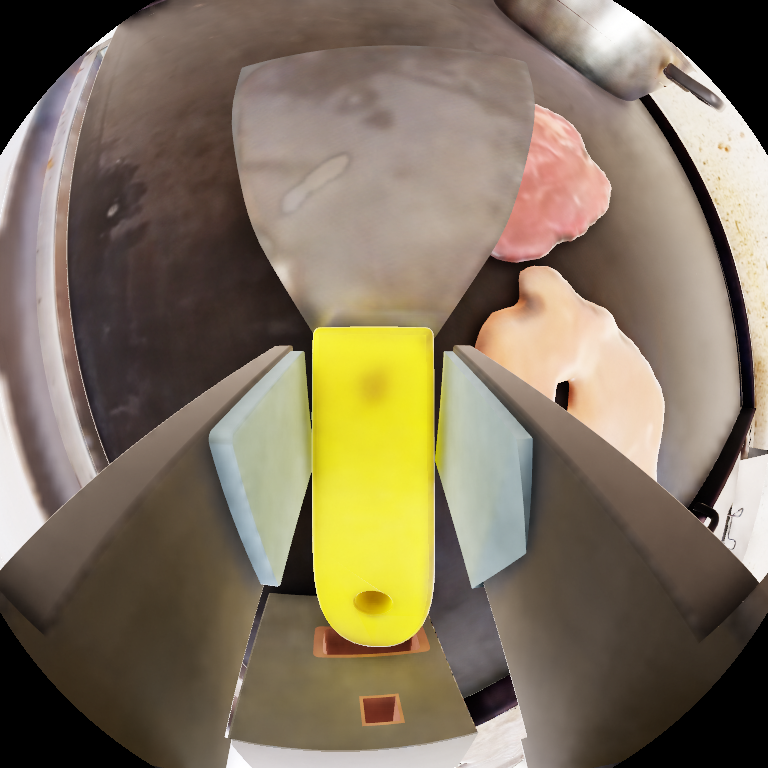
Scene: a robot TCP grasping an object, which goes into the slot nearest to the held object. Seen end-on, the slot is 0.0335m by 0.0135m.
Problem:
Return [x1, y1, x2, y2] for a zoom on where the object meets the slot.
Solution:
[130, 360, 530, 760]
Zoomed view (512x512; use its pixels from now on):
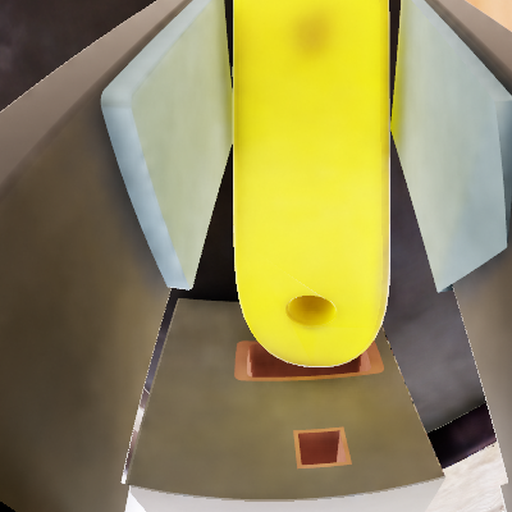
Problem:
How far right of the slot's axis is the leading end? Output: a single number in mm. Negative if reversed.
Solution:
+2
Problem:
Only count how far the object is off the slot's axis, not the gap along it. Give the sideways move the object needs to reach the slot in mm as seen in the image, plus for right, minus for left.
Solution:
-2 mm
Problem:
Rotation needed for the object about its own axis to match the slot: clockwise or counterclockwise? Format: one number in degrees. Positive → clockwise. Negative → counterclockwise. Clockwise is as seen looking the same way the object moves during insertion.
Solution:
-10
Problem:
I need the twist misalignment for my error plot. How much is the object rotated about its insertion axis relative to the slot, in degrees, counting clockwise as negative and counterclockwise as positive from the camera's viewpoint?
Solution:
-10°
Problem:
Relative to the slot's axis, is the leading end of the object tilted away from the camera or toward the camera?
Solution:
away
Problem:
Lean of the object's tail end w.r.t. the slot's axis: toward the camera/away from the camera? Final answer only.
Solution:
toward
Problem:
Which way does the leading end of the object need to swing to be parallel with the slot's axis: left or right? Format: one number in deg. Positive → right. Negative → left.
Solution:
-1
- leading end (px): (314, 351)
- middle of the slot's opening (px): (308, 359)
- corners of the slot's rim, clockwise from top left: (248, 344), (362, 339), (372, 370), (246, 377)
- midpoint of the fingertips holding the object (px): (311, 63)
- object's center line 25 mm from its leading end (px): (313, 293)
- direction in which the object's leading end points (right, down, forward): [-0.01, 0.99, 0.13]
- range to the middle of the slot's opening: 12.2 cm
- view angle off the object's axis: 36°
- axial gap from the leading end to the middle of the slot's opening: 4 mm
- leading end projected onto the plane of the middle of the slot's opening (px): (314, 361)
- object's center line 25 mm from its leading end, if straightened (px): (315, 285)
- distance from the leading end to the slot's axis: 2 mm
